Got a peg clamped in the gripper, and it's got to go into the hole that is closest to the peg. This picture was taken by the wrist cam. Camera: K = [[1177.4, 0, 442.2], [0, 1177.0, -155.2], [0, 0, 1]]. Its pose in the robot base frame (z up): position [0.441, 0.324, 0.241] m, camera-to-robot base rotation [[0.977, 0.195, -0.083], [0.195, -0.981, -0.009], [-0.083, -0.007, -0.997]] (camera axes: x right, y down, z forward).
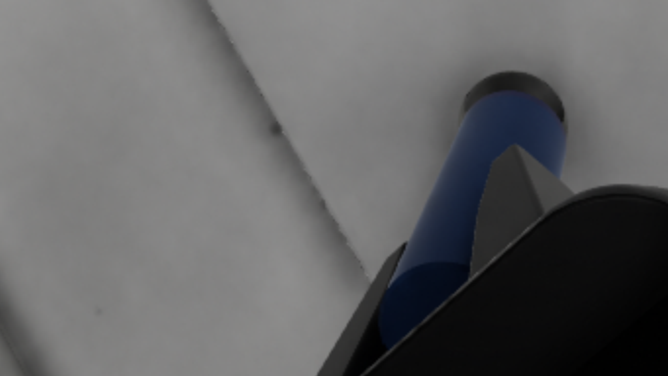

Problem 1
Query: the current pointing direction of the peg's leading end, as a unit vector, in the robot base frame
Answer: [0.08, 0.20, -0.98]
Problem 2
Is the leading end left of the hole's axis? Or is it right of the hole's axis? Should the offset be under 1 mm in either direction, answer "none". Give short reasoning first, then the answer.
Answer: Leading end at [513, 140], hole at [512, 125]
Gap along the axis ≈ 7.8 mm
Pushed straight in, it lands at [514, 128]
Its miss has a component of 2.2 px right
Scale that way ≈ 6.44 px/mm
Offset = 2.2 / 6.44 = 0.3 mm
=> none
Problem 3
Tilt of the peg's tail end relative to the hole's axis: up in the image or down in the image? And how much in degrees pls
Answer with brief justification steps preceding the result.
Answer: Leading end at [513, 140]
30 mm back along its center line: [478, 240]
If it were straight, that would be at [507, 199]
The difference has a component of 44.0 px down in the image
At about 8.08 px/mm, that's 44.0 / 8.08 = 5.4 mm
Its tail end leans asin(5.4 / 30) = 10° that way, so its leading end points up in the image
=> 10 degrees down
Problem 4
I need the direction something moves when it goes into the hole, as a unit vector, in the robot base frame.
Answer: [0.00, 0.00, -1.00]
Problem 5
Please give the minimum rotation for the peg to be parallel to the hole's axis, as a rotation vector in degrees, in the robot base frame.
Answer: [-12, 5, 0]
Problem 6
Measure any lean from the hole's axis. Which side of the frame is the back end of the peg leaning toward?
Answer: Left
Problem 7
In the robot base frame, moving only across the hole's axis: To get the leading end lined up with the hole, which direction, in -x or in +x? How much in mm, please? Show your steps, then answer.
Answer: Move right ≈ -0.3 mm, along [0.98, 0.20, 0.00]
Move down in the image ≈ -0.3 mm, along [0.20, -0.98, 0.00]
x: -0.3 × 0.98 + -0.3 × 0.2 = -0.4 mm
=> 0.4 mm -x
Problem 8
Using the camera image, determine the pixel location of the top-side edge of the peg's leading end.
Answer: [511, 89]
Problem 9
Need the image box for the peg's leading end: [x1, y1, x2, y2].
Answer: [460, 89, 567, 190]
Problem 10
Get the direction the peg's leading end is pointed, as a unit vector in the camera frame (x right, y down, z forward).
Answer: [0.20, -0.17, 0.96]
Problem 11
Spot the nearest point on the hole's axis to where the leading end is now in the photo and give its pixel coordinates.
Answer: [511, 138]
